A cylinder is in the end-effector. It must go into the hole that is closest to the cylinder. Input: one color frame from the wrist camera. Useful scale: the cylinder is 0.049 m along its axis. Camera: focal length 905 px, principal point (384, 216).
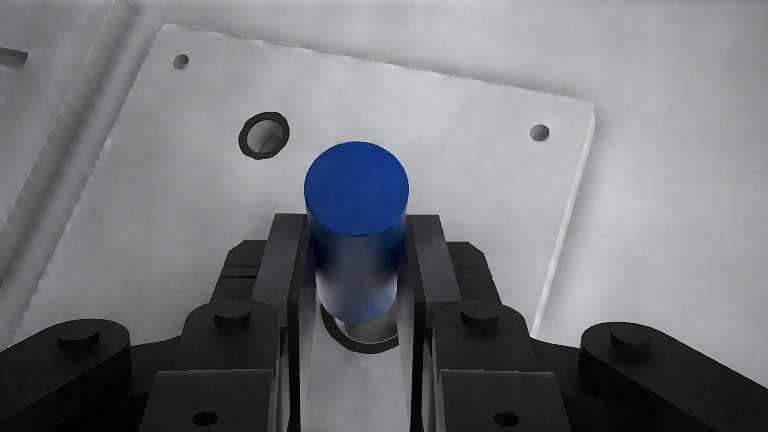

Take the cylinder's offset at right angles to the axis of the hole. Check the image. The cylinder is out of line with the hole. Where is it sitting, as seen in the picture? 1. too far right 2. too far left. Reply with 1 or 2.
2
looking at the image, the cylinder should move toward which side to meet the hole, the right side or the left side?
the right side
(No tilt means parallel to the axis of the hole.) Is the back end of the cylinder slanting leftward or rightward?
It slants rightward.
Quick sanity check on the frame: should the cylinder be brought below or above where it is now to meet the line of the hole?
Below
